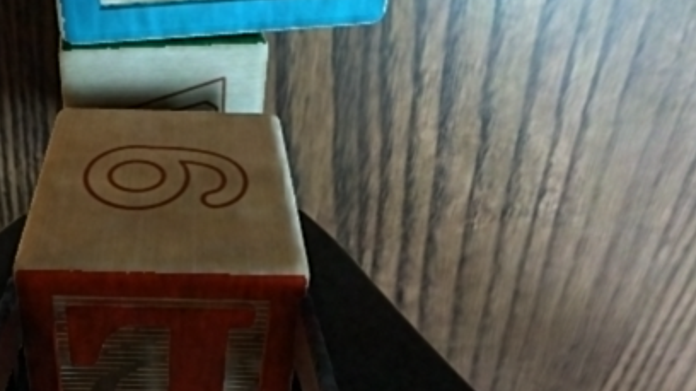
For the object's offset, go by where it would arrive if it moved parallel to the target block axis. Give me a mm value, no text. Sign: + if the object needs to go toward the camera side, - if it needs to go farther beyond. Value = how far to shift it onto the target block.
5.4
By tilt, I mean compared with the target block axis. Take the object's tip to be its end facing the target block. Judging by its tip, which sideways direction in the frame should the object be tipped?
Left
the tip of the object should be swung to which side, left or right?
left
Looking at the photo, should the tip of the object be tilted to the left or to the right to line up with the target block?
To the left.
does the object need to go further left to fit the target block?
no
